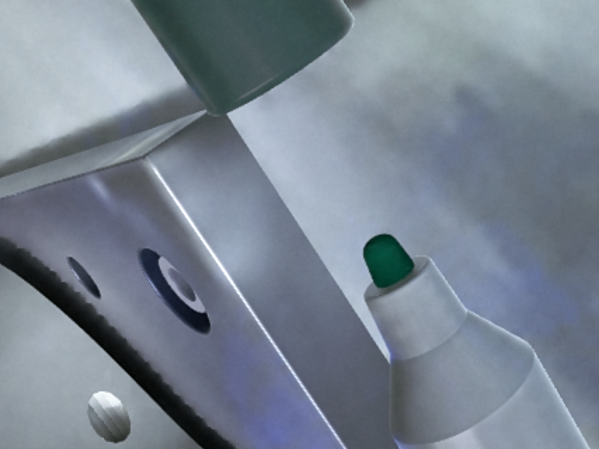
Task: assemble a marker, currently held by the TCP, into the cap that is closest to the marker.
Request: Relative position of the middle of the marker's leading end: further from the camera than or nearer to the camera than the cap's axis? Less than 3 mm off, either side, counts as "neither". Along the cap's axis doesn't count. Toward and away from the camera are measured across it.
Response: nearer
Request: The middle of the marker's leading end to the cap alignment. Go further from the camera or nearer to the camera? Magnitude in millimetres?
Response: 10.1 mm further
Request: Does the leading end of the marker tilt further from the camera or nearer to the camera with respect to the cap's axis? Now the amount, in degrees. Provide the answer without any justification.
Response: 5° further
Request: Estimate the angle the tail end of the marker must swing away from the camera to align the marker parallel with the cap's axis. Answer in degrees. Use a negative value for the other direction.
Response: 5
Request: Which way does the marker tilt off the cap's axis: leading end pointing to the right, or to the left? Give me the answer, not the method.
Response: right
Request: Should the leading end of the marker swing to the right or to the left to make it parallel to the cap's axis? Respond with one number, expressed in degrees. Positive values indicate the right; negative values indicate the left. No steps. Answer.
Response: -4
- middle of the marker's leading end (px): (373, 238)
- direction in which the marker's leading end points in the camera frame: [-0.49, -0.87, -0.07]
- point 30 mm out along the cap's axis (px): (442, 308)
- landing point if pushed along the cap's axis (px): (275, 90)
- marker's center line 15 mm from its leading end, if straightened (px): (460, 367)
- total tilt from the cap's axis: 6°
